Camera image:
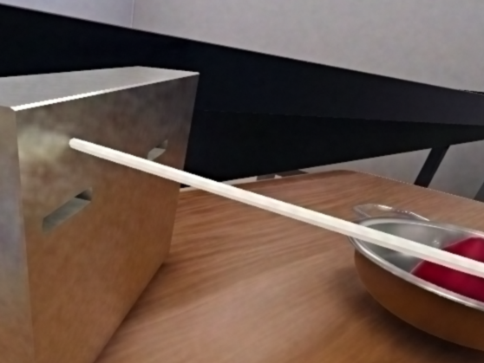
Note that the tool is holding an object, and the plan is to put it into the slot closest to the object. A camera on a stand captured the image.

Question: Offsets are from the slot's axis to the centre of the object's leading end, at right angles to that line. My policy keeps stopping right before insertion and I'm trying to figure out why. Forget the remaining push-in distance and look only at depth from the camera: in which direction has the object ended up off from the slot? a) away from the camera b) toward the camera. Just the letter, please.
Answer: b
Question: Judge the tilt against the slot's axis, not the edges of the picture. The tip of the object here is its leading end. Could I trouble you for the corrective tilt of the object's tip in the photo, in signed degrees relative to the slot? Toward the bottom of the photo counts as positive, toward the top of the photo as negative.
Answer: +6°
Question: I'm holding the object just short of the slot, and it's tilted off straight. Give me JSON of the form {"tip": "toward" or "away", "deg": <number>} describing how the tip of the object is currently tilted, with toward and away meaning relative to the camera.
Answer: {"tip": "toward", "deg": 11}
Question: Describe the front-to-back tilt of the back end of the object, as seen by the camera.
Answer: Leaning away from the camera
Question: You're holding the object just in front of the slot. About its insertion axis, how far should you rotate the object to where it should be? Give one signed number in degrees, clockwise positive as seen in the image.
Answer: -19°
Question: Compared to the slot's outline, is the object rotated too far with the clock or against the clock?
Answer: with
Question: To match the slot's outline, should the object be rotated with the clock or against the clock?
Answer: against
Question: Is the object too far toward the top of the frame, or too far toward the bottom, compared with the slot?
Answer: Too far toward the top
